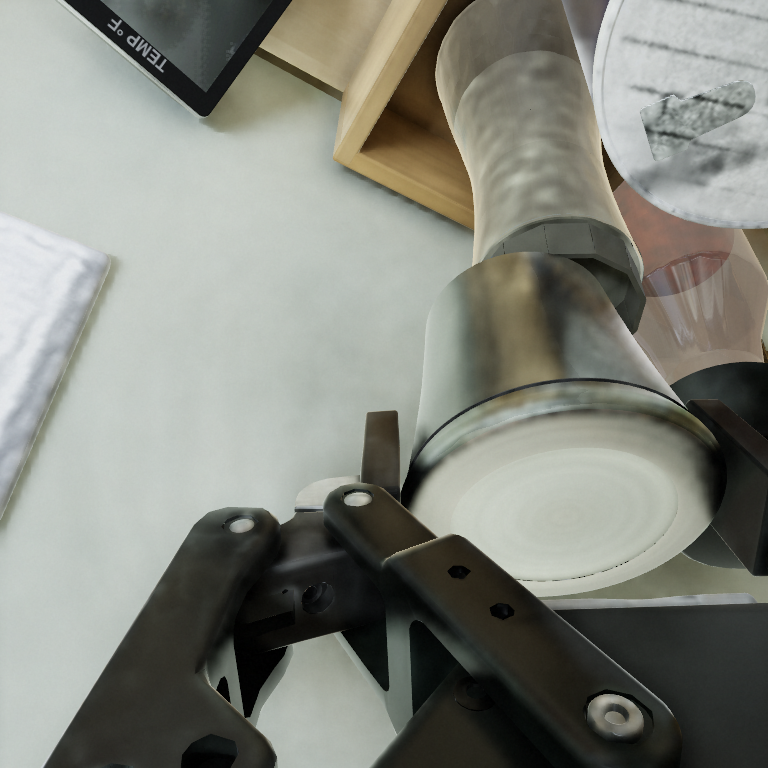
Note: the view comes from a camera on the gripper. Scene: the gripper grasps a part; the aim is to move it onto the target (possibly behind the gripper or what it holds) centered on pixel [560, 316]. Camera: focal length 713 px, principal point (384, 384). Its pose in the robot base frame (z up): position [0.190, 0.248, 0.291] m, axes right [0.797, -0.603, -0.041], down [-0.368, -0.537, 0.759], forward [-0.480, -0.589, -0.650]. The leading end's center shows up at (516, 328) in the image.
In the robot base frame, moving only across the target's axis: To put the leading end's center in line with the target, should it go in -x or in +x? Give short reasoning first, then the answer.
Move right ≈ 11.8 mm, along [0.93, -0.38, 0.00]
Move away from the camera ≈ 3.7 mm, along [-0.38, -0.93, 0.00]
x: 11.8 × 0.93 + 3.7 × -0.38 = 9.6 mm
Answer: +x
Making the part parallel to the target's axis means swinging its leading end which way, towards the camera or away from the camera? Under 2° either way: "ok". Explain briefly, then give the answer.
Leading end at (516, 328)
50 mm back along its center line: (551, 477)
If it were straight, that would be at (534, 490)
The difference has a component of 10.3 px towards the camera
At about 2.52 px/mm, that's 10.3 / 2.52 = 4.1 mm
Its tail end leans asin(4.1 / 50) = 5° that way, so its leading end points away from the camera
Answer: Towards
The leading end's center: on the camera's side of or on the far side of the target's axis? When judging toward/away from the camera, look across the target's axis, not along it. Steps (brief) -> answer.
Leading end at (516, 328), target at (560, 316)
Gap along the axis ≈ 5.5 mm
Pushed straight on, it lands at (514, 313)
Its miss has a component of 9.9 px towards the camera
Scale that way ≈ 2.66 px/mm
Offset = 9.9 / 2.66 = 3.7 mm
Answer: Camera's side
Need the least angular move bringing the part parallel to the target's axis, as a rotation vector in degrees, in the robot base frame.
[3, -6, 0]
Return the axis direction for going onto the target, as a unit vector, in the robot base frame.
[0.00, 0.00, -1.00]
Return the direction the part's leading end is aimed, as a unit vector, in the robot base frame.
[-0.11, -0.04, -0.99]
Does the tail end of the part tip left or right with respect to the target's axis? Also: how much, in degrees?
Right, 5°
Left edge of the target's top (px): (479, 329)
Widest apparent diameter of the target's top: 167 px
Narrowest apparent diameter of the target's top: 114 px
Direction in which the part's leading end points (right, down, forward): [-0.02, -0.69, 0.72]
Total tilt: 7°
